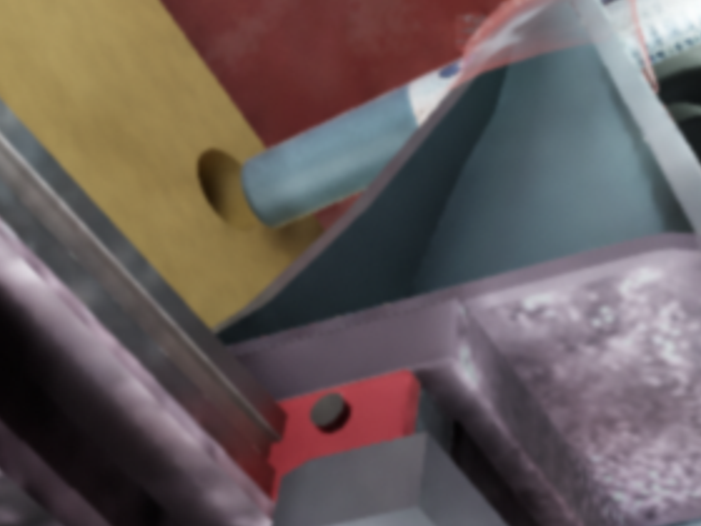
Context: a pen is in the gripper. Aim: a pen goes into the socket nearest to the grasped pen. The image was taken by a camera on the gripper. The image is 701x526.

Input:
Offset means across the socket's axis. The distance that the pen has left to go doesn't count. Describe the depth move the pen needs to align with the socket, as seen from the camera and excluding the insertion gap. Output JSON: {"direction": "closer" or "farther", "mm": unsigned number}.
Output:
{"direction": "farther", "mm": 3.3}

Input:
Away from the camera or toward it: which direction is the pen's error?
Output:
Toward the camera.

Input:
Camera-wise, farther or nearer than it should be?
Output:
Nearer

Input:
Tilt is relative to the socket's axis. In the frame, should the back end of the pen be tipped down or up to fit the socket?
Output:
up

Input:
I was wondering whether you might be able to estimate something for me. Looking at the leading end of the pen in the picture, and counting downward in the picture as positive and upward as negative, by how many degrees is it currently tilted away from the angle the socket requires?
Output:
-8°

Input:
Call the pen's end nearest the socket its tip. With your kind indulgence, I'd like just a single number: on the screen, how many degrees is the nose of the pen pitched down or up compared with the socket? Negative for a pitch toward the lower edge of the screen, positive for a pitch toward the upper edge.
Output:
+8°

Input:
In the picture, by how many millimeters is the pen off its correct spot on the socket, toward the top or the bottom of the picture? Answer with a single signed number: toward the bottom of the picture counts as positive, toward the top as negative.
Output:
+2.3 mm

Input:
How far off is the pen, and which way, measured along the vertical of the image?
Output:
2.3 mm toward the bottom

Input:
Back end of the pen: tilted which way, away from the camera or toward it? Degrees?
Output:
Away from the camera, 7°
